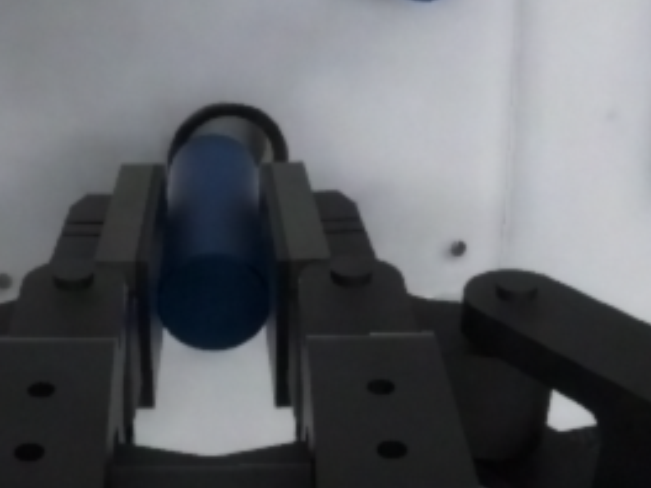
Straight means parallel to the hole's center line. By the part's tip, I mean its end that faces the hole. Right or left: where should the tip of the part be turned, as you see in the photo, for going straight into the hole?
left

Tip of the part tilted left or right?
Right

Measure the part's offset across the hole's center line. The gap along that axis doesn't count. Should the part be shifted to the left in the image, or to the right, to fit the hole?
It should be shifted to the right.

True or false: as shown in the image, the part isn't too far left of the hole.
False
